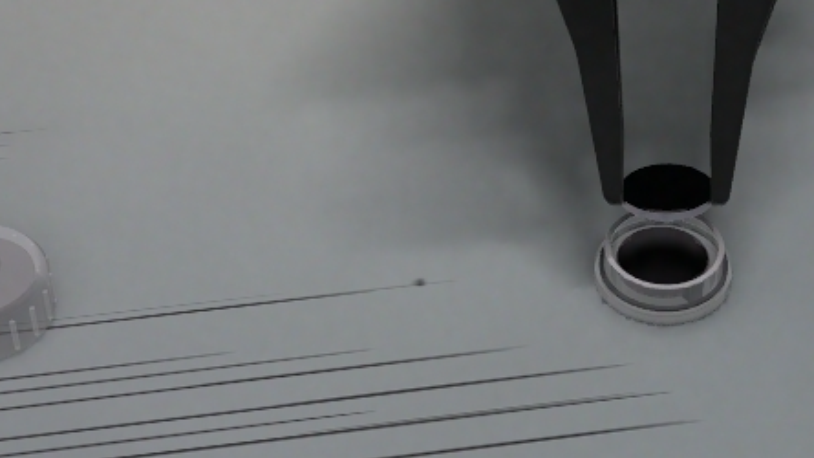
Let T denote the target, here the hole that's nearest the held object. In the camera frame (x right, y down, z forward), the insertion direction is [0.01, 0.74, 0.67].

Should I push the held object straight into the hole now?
Not yet. Tilt the held object's back end 3 degrees right and 12 degrees toward the camera, pivoting on its lower end. Move the held object 2.4 mm toward the camera. Then guide it straight in.
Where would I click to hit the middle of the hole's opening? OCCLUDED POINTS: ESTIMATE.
(664, 246)
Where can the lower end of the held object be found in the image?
(667, 199)
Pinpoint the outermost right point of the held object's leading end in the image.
(714, 200)
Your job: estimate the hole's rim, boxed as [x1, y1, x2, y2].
[612, 210, 717, 283]
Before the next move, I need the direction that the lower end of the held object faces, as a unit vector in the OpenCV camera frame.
[0.04, 0.86, 0.50]
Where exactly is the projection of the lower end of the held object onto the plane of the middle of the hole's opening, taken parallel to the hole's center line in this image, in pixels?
(664, 238)
